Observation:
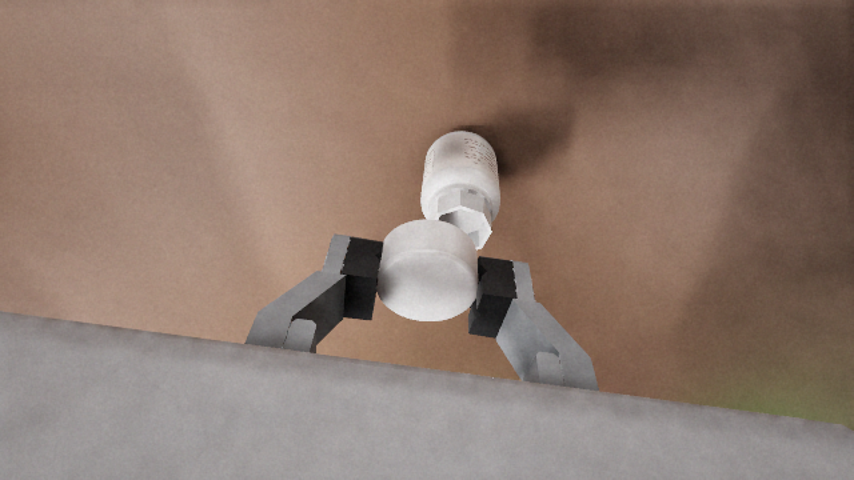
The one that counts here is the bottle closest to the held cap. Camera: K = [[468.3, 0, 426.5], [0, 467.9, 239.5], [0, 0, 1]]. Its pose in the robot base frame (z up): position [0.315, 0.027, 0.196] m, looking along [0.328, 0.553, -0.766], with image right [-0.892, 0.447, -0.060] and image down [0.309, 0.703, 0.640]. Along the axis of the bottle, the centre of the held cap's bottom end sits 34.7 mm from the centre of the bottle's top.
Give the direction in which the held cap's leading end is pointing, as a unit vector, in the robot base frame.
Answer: [-0.01, -0.03, -1.00]
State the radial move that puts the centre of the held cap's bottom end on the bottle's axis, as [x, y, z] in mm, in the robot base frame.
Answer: [-1.2, 20.5, 0.0]
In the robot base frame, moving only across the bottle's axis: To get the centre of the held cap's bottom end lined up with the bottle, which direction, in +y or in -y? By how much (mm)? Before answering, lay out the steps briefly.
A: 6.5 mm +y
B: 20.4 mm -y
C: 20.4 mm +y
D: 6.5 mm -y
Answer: Move right ≈ 10.4 mm, along [-0.89, 0.45, 0.00]
Move away from the camera ≈ 17.7 mm, along [0.45, 0.89, 0.00]
y: 10.4 × 0.45 + 17.7 × 0.89 = 20.4 mm
Final answer: C
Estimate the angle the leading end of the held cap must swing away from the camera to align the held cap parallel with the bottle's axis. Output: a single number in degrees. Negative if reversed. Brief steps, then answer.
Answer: Leading end at (428, 256)
10 mm back along its center line: (427, 279)
If it were straight, that would be at (426, 278)
The difference has a component of 0.8 px away from the camera
At about 2.45 px/mm, that's 0.8 / 2.45 = 0.3 mm
Its rear end leans asin(0.3 / 10) = 2° that way, so its leading end points toward the camera
Final answer: 2
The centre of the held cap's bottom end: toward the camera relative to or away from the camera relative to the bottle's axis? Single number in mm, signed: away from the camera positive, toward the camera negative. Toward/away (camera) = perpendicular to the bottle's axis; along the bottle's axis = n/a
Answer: -17.7
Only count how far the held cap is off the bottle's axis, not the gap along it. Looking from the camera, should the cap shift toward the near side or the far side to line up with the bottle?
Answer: Far side
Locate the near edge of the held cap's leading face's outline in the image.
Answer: (429, 218)
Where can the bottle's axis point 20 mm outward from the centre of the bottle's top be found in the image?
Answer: (459, 266)
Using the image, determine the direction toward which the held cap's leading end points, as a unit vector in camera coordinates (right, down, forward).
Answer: [0.05, -0.66, 0.75]
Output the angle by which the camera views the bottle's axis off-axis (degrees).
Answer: 39°
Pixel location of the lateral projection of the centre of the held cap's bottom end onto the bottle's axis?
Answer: (459, 297)
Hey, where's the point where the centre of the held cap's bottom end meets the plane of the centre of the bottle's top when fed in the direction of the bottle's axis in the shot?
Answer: (434, 192)
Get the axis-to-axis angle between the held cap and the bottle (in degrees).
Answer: 2°
